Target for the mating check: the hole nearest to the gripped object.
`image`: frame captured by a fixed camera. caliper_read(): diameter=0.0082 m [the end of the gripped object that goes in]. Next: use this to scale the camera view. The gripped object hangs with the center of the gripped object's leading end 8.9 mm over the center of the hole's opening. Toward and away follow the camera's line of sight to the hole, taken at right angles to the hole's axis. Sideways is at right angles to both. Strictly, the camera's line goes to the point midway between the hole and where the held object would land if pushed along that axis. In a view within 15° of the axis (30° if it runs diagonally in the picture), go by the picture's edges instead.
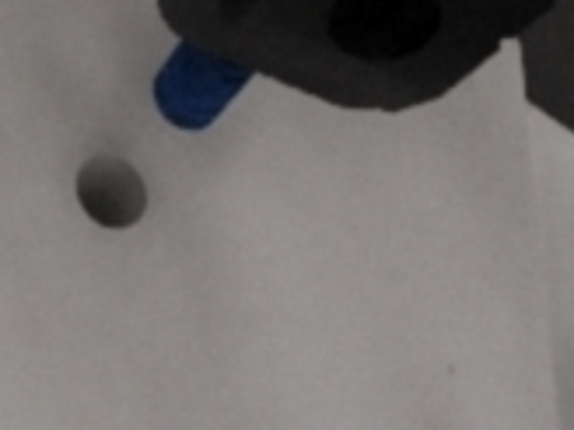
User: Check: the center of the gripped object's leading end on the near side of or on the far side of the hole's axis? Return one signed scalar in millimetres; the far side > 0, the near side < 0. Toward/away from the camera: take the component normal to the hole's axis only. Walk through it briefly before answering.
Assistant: Leading end at (183, 100), hole at (113, 190)
Gap along the axis ≈ 8.9 mm
Pushed straight in, it lands at (144, 132)
Its miss has a component of 61.0 px to the far side
Scale that way ≈ 6.77 px/mm
Offset = 61.0 / 6.77 = 9.0 mm
So: 9.0
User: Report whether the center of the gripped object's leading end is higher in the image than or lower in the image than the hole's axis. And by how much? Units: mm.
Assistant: 3.1 mm higher
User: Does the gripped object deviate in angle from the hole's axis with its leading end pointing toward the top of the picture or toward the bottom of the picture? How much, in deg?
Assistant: 8° down
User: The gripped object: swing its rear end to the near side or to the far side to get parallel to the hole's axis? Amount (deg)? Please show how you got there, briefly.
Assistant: Leading end at (183, 100)
10 mm back along its center line: (222, 50)
If it were straight, that would be at (235, 57)
The difference has a component of 5.5 px to the near side
At about 6.54 px/mm, that's 5.5 / 6.54 = 0.8 mm
Its rear end leans asin(0.8 / 10) = 5° that way, so its leading end points to the far side
So: 5° to the far side
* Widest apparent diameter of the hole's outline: 78 px
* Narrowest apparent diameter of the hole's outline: 64 px
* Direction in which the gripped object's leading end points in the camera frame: [-0.42, 0.42, 0.80]
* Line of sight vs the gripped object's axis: 40°
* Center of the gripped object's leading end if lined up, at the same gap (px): (152, 161)
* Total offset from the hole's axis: 9.5 mm
